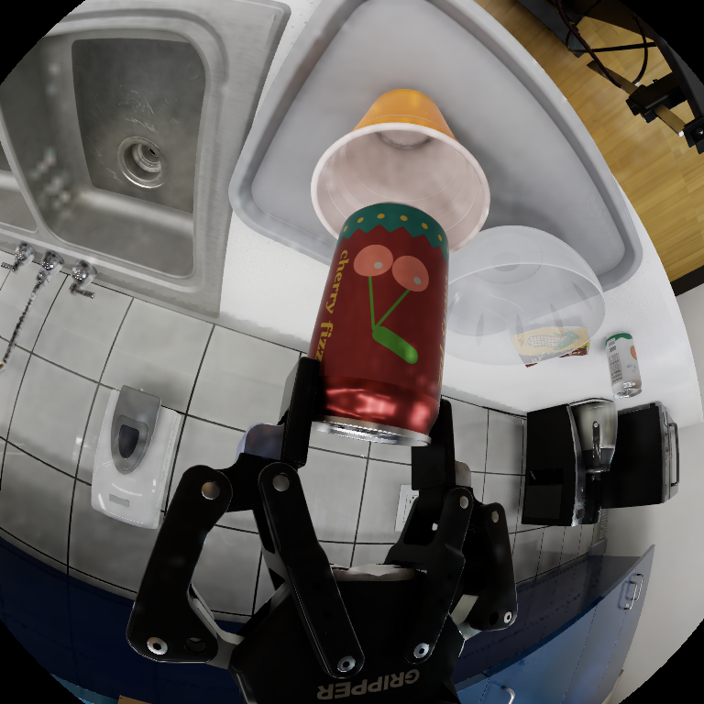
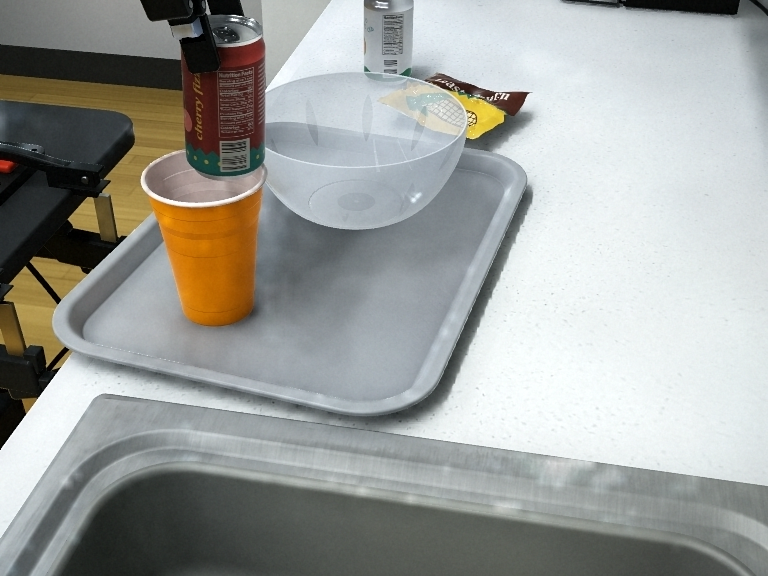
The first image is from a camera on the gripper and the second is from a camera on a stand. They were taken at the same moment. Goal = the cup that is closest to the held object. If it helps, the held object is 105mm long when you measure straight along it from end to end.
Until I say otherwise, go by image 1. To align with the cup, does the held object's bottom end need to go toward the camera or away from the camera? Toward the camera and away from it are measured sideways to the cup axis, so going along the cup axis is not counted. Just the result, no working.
Toward
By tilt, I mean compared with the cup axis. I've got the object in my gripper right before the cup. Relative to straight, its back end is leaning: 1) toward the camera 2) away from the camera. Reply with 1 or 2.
2
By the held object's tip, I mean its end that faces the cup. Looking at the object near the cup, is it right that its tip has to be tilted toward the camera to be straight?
No
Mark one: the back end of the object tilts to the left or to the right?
left
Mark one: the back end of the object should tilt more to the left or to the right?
right
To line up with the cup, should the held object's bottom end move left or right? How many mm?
Right, 0.7 mm
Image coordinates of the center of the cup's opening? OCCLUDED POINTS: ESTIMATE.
(399, 205)
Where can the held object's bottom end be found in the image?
(395, 233)
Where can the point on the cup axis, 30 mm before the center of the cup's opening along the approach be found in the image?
(395, 246)
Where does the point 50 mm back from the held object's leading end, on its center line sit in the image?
(383, 313)
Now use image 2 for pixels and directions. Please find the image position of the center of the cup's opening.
(204, 173)
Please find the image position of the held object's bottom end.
(226, 166)
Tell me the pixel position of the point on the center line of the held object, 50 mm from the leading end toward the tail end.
(224, 103)
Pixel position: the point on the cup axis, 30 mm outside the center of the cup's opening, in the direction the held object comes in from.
(200, 136)
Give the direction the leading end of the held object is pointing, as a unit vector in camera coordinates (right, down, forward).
[-0.07, 0.82, 0.58]
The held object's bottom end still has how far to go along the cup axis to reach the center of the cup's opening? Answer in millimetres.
4.3 mm
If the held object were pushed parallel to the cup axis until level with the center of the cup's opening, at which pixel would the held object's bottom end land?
(226, 171)
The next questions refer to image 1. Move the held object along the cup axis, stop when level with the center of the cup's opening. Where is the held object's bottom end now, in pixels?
(396, 227)
